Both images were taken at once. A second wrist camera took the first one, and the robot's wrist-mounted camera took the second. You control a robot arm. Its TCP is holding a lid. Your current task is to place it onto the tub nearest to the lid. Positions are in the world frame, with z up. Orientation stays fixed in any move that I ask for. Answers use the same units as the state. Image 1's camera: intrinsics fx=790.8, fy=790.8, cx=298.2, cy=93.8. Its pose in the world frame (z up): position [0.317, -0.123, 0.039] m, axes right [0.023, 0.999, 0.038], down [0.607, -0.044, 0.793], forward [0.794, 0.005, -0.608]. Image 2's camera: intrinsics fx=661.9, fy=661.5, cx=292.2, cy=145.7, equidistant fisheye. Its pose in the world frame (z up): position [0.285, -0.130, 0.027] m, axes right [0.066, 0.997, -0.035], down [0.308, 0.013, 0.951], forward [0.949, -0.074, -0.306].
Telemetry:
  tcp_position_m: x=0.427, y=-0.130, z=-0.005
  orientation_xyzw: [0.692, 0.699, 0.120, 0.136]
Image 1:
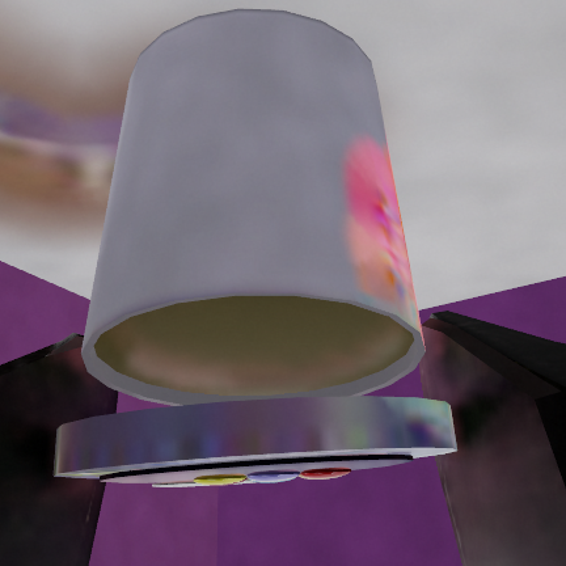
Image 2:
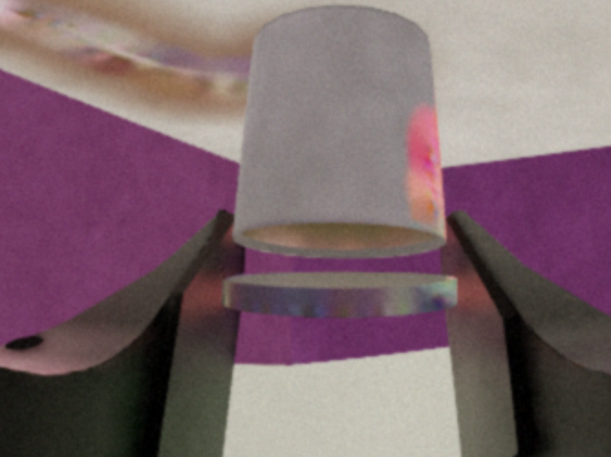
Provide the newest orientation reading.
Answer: [0.692, 0.699, 0.120, 0.136]
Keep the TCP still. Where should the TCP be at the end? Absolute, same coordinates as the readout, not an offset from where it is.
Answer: x=0.427, y=-0.130, z=-0.005
